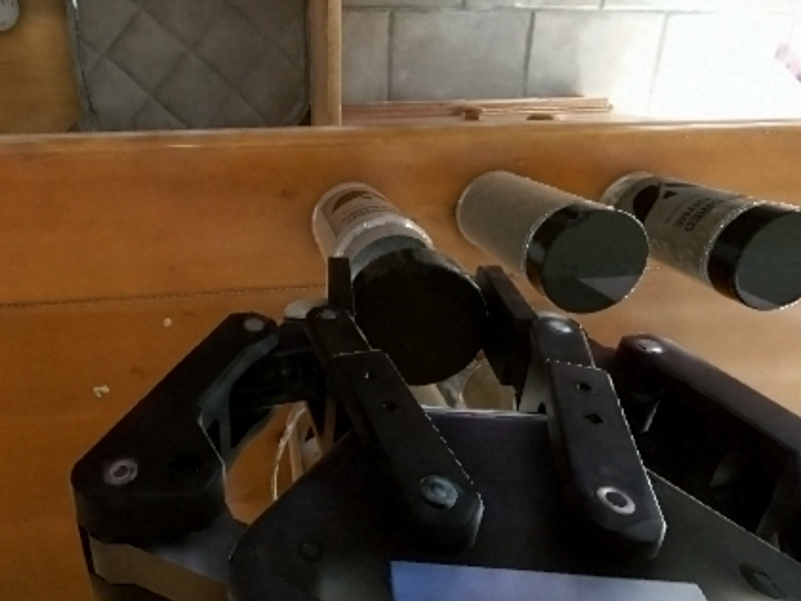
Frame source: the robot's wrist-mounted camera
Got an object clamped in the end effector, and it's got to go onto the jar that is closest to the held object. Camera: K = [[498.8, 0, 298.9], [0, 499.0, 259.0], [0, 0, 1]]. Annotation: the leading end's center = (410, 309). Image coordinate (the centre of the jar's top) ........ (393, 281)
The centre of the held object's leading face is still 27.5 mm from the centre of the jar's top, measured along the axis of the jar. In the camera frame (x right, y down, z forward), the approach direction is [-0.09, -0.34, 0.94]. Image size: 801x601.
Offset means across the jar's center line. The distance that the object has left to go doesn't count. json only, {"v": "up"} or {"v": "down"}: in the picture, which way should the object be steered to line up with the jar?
{"v": "down"}
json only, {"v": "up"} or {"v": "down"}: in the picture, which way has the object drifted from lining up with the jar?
{"v": "up"}
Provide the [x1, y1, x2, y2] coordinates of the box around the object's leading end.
[343, 247, 478, 364]
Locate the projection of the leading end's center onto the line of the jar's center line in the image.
(416, 313)
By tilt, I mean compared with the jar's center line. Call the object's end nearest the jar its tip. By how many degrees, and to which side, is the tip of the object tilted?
8° to the right
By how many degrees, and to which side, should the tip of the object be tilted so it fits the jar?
8° to the left
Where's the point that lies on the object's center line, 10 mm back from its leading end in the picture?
(415, 325)
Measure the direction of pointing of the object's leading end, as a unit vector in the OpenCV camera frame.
[0.05, -0.40, 0.91]
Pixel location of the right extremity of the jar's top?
(444, 279)
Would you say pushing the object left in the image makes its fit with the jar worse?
Yes
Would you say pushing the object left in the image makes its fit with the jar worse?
Yes
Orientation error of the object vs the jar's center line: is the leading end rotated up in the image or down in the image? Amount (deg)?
4° up
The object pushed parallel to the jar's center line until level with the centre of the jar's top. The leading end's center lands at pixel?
(388, 278)
